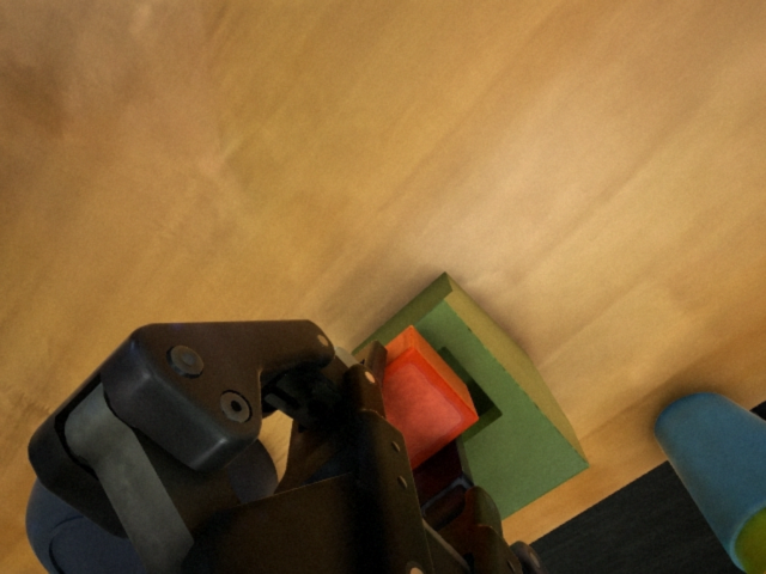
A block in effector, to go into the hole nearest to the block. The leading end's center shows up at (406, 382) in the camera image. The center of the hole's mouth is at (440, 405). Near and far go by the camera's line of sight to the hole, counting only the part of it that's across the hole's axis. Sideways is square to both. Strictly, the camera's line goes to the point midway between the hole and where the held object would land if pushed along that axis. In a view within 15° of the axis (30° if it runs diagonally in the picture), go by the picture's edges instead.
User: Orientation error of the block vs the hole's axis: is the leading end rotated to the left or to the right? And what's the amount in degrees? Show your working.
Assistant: Leading end at (406, 382)
20 mm back along its center line: (407, 403)
If it were straight, that would be at (394, 398)
The difference has a component of 13.4 px to the right
At about 2.63 px/mm, that's 13.4 / 2.63 = 5.1 mm
Its back end leans asin(5.1 / 20) = 15° that way, so its leading end points to the left
Final answer: Left, 15 degrees

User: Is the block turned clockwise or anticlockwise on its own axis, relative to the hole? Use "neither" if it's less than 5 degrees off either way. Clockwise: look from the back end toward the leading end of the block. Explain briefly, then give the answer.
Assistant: Across its leading end, its midline runs from (374, 408) to (439, 355)
Matched to the hole, that would run from (374, 408) to (438, 354)
So it's rolled about 1° clockwise
Final answer: neither

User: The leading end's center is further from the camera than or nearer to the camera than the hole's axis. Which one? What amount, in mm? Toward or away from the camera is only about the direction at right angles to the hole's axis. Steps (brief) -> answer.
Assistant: Leading end at (406, 382), hole at (440, 405)
Gap along the axis ≈ 9.7 mm
Pushed straight in, it lands at (410, 375)
Its miss has a component of 11.3 px nearer to the camera
Scale that way ≈ 2.06 px/mm
Offset = 11.3 / 2.06 = 5.5 mm
Final answer: Nearer, 5.5 mm

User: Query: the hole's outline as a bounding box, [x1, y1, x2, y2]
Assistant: [381, 345, 504, 462]

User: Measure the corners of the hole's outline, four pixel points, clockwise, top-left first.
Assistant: (381, 395), (444, 345), (504, 414), (435, 462)

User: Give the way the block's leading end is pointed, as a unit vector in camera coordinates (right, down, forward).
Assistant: [0.04, -0.16, 0.99]

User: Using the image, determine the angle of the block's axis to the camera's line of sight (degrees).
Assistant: 23 degrees

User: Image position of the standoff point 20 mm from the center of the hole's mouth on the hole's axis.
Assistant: (433, 423)

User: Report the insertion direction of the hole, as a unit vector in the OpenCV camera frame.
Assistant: [0.28, -0.08, 0.96]
